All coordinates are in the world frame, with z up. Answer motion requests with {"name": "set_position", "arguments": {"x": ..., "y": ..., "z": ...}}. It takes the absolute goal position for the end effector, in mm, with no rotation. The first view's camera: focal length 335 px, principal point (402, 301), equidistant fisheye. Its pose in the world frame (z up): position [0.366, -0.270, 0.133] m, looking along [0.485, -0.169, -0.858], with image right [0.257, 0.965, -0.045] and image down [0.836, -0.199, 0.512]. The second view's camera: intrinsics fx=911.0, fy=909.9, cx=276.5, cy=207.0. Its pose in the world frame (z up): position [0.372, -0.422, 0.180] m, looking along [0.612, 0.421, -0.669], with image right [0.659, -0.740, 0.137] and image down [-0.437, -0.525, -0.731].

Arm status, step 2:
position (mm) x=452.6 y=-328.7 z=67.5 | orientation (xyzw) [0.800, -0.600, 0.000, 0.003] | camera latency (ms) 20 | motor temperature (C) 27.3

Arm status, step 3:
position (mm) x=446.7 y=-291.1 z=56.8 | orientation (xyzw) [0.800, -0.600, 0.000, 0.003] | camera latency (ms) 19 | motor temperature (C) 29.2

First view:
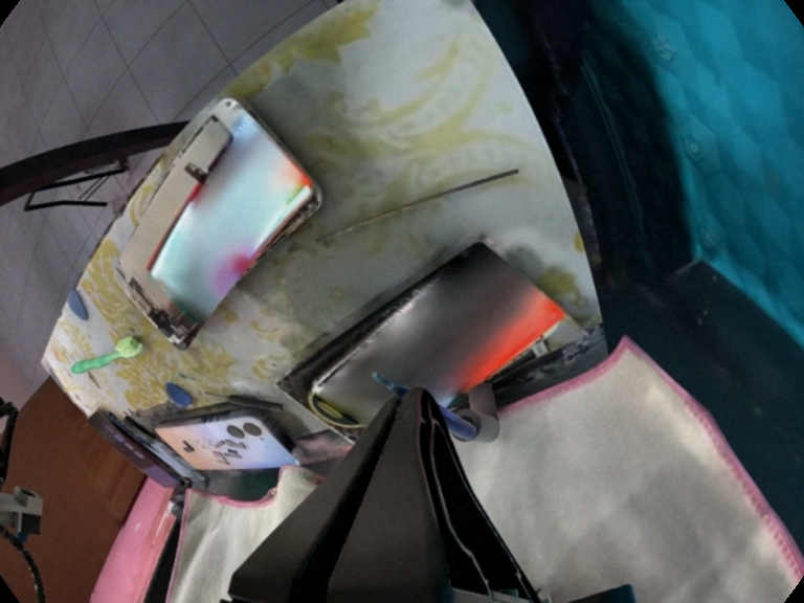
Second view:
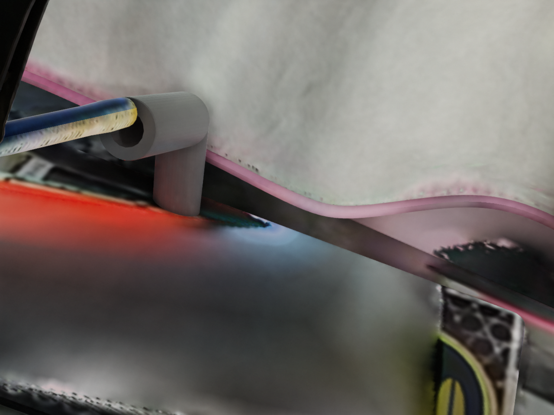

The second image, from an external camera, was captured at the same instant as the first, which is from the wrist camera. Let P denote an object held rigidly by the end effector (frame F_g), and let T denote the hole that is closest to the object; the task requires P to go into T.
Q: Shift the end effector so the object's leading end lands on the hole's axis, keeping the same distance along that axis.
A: {"name": "set_position", "arguments": {"x": 445.1, "y": -293.0, "z": 52.9}}
